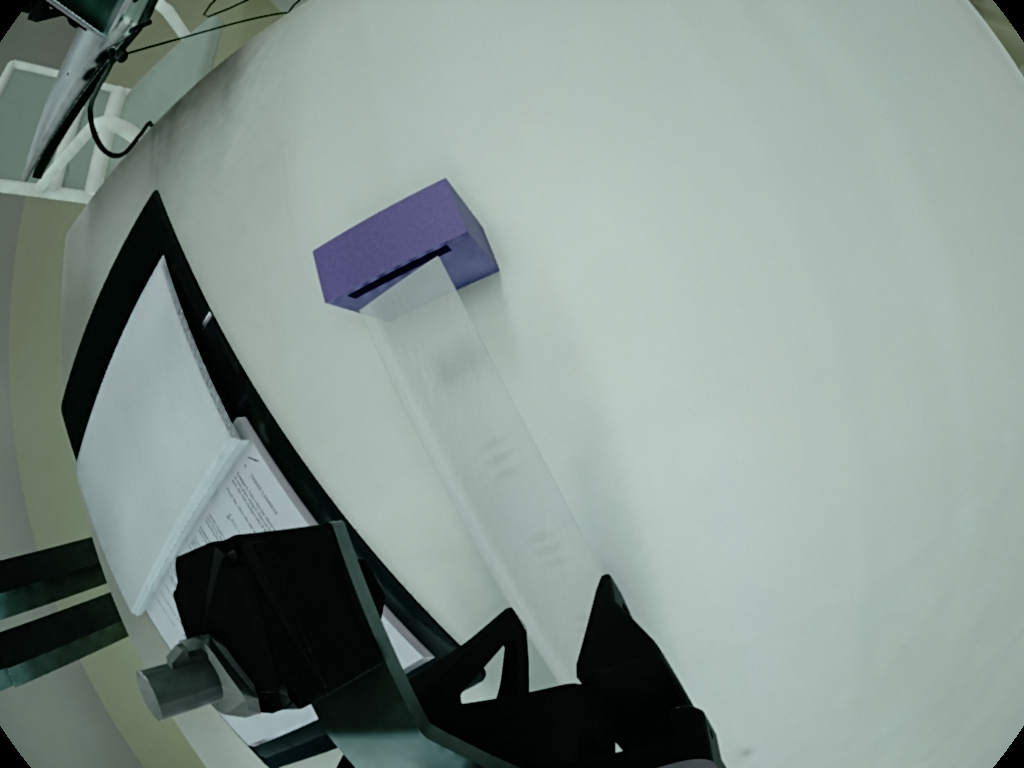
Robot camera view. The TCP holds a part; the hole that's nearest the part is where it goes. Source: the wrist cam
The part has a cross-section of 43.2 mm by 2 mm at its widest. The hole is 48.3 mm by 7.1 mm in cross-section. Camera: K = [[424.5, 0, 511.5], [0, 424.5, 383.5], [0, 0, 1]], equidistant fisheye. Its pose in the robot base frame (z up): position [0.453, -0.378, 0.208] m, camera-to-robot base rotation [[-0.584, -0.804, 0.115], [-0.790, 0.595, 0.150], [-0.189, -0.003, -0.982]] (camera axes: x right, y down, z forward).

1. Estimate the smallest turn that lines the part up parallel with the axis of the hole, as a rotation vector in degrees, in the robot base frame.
[0, 1, -7]
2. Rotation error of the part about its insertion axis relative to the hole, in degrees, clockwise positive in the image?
-4
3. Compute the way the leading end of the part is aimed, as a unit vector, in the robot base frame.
[0.99, -0.15, 0.02]
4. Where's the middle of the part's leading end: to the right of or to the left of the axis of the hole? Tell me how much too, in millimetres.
left, 1.7 mm
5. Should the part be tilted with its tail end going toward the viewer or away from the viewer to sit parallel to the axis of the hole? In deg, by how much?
away, 1 deg
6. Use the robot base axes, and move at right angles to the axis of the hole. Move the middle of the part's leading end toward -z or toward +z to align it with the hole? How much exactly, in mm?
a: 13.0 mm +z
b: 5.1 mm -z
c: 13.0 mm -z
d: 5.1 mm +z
d
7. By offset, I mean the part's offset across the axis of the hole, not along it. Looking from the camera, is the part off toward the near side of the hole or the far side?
Far side
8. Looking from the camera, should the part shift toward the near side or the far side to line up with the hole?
Near side
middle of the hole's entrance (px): [397, 272]
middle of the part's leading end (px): [397, 284]
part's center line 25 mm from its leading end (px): [421, 334]
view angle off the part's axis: 67 deg
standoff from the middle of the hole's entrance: 2.5 mm
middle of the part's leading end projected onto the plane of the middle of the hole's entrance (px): [395, 279]
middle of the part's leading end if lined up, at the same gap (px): [399, 278]
